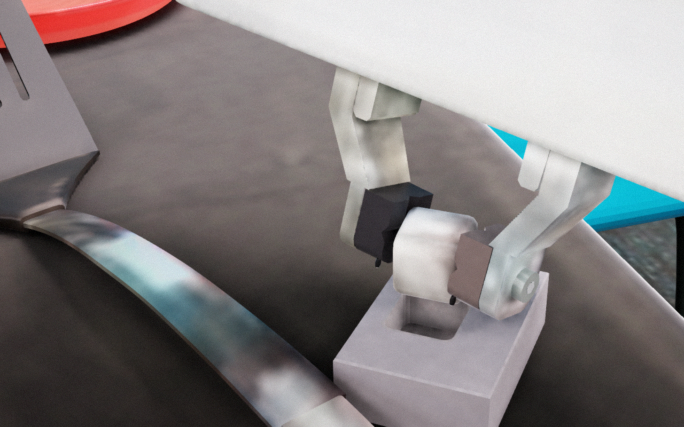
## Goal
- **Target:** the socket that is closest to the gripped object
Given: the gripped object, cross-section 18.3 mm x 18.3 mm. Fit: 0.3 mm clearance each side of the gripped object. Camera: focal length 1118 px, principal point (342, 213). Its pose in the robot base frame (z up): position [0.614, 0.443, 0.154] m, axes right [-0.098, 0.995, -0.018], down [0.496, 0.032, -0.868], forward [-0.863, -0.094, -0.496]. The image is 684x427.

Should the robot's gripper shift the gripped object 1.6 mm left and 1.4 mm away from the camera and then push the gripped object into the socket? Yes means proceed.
No. Tilt the gripped object's top 5° away from the camera, pivoting on its bottom. Twist it 4° clockwise, as seen from its top. Then make that move, and push it straight in.
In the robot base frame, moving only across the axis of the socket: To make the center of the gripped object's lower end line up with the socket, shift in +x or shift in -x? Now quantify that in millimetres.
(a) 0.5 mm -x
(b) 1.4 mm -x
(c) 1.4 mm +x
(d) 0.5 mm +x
b
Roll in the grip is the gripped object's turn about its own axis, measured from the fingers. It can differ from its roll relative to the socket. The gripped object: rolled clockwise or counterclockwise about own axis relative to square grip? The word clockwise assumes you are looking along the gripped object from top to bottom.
counterclockwise
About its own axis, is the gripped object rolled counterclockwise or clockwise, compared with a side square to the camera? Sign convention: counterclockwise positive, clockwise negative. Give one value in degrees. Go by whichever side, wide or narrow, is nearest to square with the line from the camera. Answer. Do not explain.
-14
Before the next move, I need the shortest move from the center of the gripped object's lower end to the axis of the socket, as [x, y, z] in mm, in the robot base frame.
[-1.4, -1.6, 0.0]
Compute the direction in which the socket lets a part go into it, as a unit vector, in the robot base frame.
[0.00, 0.00, -1.00]
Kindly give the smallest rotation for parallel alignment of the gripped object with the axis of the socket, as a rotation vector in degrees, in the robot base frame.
[0, -5, 0]
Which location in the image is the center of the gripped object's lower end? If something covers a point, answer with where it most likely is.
(434, 283)
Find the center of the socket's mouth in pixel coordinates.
(427, 314)
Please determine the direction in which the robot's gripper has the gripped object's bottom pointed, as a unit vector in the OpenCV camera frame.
[0.03, 0.82, 0.57]
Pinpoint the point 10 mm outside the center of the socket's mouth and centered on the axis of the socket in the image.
(428, 282)
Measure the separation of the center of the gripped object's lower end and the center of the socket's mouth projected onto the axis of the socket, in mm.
10.8 mm
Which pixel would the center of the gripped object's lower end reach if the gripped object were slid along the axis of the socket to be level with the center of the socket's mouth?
(433, 317)
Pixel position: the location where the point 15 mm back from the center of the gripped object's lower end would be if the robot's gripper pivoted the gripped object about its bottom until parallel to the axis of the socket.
(435, 233)
